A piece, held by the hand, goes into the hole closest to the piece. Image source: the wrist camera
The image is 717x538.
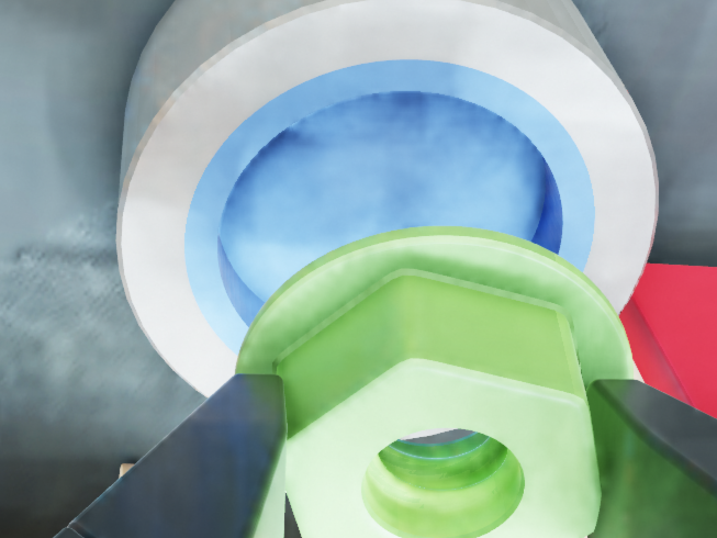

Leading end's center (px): (431, 384)
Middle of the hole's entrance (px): (391, 245)
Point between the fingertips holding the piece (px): (406, 436)
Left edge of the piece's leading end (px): (240, 417)
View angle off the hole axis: 36 degrees
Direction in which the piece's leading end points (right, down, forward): [0.00, -0.56, 0.83]
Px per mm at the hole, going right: 9.7
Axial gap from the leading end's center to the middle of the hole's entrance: 23.9 mm
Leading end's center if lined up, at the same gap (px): (427, 399)
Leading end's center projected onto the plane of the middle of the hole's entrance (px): (394, 231)
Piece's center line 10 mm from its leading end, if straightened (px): (451, 465)
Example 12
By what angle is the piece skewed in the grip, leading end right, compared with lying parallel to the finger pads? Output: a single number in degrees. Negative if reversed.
2
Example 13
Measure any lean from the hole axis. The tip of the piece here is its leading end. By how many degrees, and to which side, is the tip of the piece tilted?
5° to the right
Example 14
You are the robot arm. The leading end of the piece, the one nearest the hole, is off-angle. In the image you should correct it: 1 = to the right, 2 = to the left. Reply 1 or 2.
2
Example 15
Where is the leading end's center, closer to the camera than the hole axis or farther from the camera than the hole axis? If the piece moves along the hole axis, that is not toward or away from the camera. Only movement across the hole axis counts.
Closer
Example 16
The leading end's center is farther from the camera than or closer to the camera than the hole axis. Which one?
Closer
